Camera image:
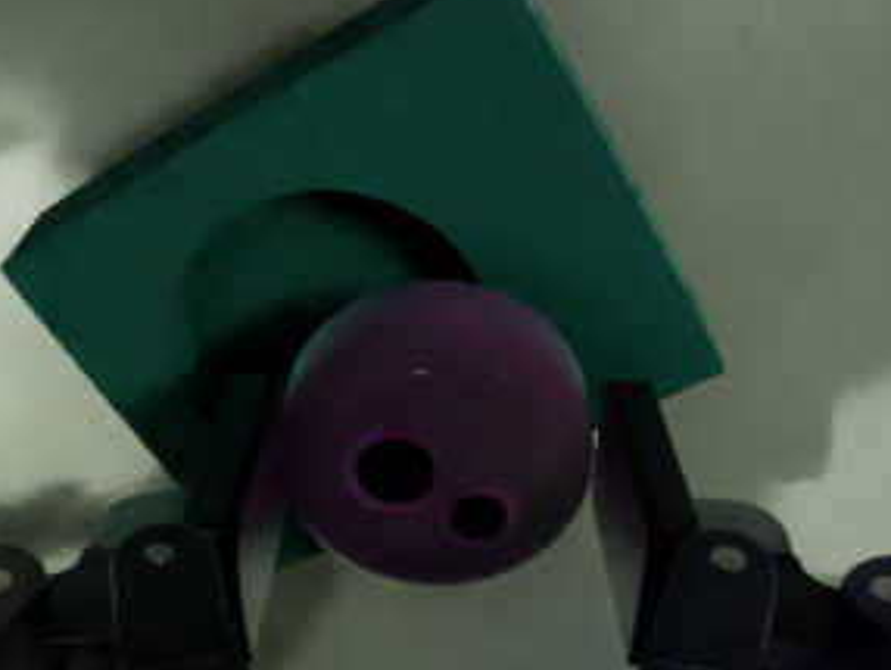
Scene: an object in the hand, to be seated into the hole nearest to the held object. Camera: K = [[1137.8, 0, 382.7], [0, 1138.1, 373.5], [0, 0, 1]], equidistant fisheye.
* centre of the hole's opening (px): [327, 344]
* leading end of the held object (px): [435, 413]
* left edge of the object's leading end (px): [283, 396]
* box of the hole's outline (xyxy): [169, 190, 494, 476]
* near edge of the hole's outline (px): [340, 190]
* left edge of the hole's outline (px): [164, 325]
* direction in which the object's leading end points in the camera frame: [0.05, -0.52, 0.85]
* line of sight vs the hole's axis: 31°
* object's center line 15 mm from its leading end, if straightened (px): [432, 475]
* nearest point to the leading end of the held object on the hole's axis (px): [321, 376]
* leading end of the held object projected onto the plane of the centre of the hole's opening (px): [436, 380]
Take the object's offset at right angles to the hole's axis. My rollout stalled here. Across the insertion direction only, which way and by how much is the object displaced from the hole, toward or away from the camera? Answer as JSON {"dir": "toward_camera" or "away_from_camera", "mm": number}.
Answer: {"dir": "away_from_camera", "mm": 4}
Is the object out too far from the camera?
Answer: Yes
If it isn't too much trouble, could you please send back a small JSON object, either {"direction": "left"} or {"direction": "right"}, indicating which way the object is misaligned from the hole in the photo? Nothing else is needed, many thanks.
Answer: {"direction": "right"}
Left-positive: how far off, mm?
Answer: -17 mm
